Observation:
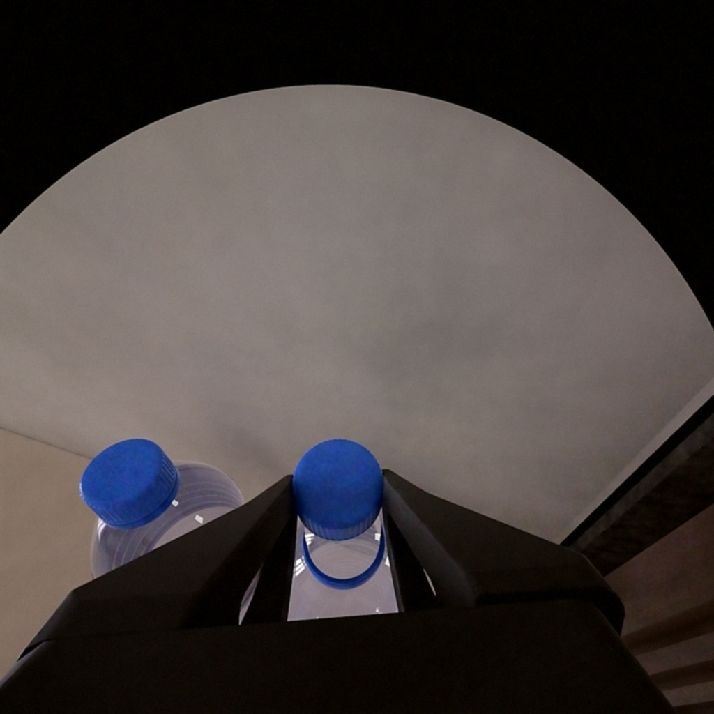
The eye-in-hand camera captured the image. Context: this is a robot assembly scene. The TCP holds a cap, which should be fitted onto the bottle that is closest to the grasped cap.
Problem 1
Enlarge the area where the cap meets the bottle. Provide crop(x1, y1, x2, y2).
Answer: crop(250, 410, 450, 610)
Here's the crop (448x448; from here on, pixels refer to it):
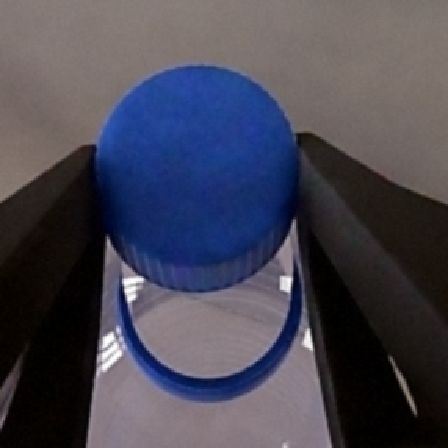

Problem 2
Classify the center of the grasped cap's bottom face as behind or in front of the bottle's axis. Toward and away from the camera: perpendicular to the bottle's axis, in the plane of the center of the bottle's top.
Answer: Behind

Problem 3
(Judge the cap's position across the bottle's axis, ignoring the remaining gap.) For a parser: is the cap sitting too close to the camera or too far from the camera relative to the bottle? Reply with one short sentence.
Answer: It is too far from the camera.

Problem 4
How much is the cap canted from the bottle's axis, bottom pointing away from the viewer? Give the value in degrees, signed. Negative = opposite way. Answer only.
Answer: 7.2

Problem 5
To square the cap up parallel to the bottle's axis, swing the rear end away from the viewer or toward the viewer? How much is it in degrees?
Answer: 7.2 degrees away
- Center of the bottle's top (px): [207, 260]
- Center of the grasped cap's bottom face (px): [199, 186]
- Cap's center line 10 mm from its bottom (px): [197, 162]
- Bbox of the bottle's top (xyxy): [121, 179, 293, 353]
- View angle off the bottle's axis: 21.7 degrees
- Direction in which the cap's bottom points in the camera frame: [-0.01, 0.63, 0.77]
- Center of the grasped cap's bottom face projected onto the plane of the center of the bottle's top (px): [200, 211]
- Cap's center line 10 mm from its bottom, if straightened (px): [196, 153]
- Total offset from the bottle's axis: 7.6 mm
